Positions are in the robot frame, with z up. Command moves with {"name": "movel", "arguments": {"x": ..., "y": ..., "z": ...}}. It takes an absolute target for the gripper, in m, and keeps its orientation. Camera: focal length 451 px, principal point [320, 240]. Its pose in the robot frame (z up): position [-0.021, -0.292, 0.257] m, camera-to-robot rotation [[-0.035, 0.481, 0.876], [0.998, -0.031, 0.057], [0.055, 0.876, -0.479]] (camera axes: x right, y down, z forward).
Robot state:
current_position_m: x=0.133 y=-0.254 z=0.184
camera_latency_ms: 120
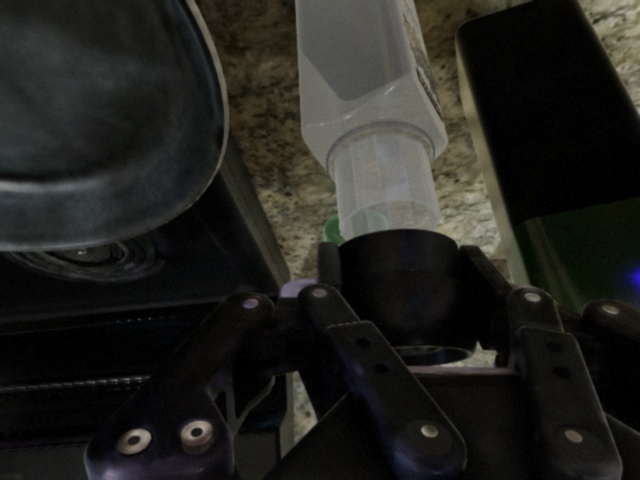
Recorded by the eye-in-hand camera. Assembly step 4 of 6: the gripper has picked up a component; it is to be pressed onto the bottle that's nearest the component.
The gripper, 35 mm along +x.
{"name": "movel", "arguments": {"x": 0.168, "y": -0.254, "z": 0.184}}

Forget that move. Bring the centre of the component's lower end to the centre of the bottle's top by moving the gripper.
{"name": "movel", "arguments": {"x": 0.138, "y": -0.253, "z": 0.169}}

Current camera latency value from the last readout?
120 ms
